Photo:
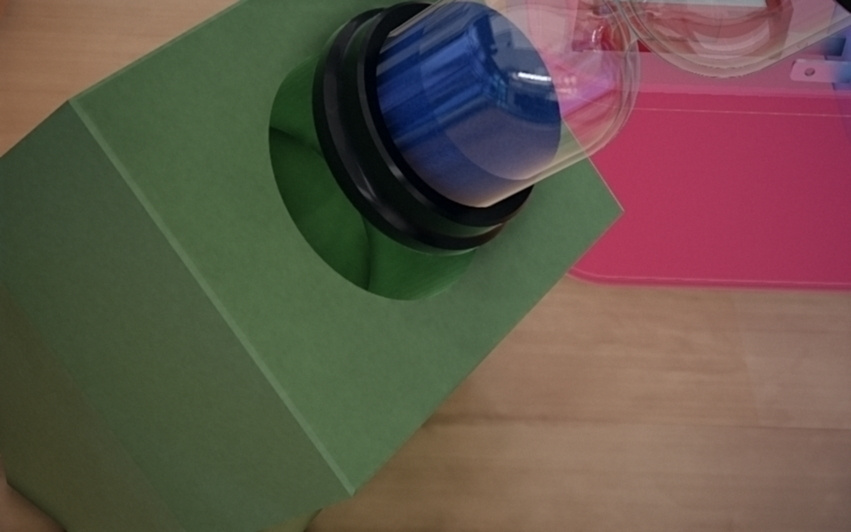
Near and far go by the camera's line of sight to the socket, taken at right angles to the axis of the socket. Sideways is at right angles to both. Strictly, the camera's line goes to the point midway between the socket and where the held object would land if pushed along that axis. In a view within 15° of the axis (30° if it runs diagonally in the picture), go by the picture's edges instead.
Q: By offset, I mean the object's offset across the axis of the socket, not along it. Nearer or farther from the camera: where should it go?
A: nearer
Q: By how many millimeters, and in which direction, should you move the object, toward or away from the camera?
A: 6.4 mm toward the camera
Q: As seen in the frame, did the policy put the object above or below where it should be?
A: Above
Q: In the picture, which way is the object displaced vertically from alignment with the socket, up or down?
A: Up
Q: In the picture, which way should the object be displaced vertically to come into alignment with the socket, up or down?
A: Down
